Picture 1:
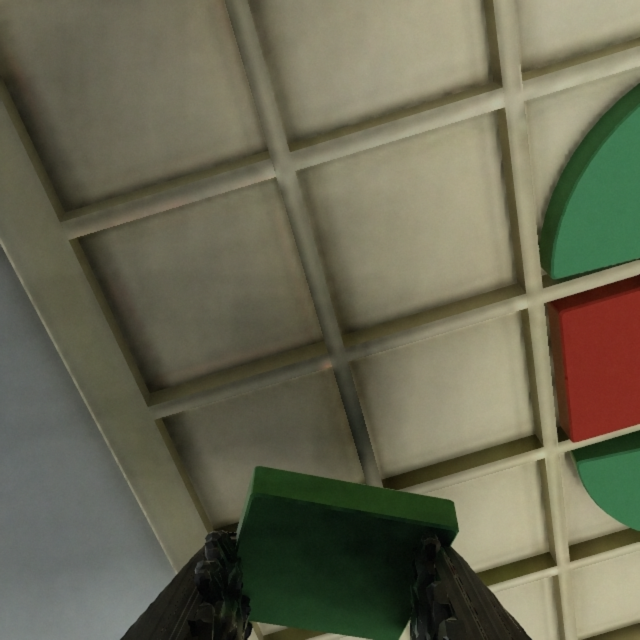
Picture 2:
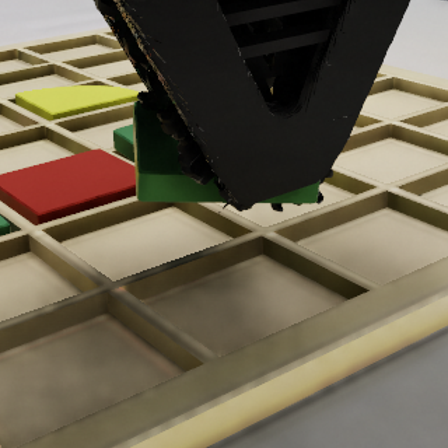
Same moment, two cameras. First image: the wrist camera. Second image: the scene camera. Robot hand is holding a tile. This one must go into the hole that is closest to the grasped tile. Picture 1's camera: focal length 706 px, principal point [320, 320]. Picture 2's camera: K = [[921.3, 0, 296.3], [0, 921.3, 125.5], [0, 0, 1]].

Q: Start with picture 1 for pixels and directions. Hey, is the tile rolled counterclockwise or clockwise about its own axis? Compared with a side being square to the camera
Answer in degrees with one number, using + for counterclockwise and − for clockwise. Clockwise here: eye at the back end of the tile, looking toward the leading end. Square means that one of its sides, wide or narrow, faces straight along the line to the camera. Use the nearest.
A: -14.1
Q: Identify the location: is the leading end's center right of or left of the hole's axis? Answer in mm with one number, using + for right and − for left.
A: 7.2
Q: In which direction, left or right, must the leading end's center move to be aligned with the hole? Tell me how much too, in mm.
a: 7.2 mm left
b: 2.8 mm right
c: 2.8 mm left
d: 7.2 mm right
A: a
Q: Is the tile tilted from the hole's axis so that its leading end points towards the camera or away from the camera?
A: towards
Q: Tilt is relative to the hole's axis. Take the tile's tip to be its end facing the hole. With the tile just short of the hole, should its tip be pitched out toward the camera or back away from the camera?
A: Back away from the camera
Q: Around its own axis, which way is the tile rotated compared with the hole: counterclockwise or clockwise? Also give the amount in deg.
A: clockwise, 27.8°
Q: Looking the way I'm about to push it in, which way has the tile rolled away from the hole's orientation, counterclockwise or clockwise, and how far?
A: Clockwise, 27.8°.
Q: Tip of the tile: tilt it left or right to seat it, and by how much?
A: Left by 8.9°
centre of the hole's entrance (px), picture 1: [269, 461]
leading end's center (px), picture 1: [331, 545]
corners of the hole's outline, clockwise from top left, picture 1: [151, 418], [332, 365], [372, 499], [213, 545]
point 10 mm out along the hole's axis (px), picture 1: [273, 507]
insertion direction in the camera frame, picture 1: [-0.13, -0.48, 0.87]
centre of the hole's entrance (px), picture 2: [243, 288]
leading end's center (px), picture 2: [219, 163]
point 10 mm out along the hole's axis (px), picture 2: [239, 229]
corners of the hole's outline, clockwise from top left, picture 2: [120, 287], [262, 235], [371, 290], [219, 358]
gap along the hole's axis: 18.3 mm
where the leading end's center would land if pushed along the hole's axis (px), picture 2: [227, 270]
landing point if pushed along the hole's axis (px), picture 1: [314, 457]
